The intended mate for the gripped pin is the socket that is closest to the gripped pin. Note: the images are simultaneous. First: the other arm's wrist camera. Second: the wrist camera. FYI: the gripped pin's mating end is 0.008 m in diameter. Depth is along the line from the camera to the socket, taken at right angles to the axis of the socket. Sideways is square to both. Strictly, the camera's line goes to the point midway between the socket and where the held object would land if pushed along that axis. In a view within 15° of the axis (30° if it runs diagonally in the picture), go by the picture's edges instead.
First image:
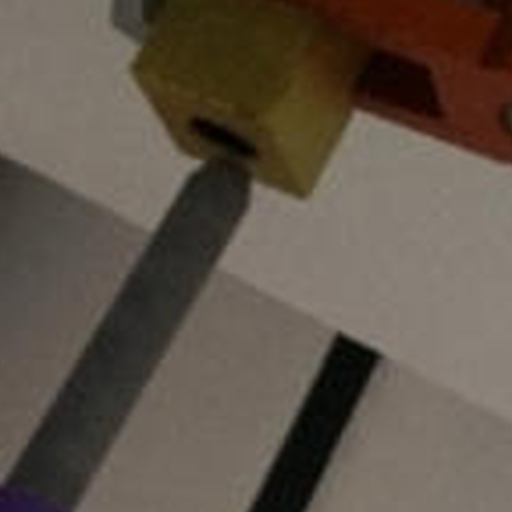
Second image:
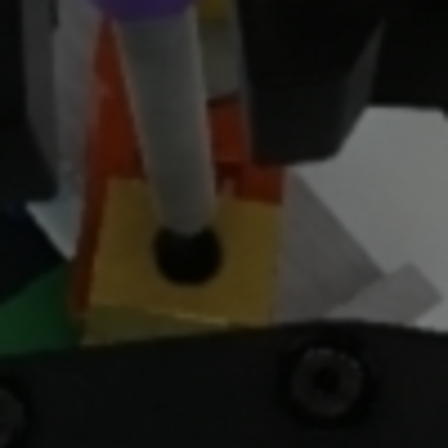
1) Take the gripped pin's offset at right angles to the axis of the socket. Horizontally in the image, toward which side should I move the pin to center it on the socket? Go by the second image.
The right.
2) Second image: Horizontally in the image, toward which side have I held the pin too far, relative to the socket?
The left.
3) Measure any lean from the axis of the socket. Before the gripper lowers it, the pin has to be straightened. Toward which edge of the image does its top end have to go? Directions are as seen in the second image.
Right
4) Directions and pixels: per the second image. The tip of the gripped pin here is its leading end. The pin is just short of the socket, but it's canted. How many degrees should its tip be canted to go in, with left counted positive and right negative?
+12°
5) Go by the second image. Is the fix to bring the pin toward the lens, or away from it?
Toward the lens, 3 mm.
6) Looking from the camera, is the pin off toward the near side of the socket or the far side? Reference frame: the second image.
Far side
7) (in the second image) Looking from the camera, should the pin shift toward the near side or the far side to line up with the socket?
Near side
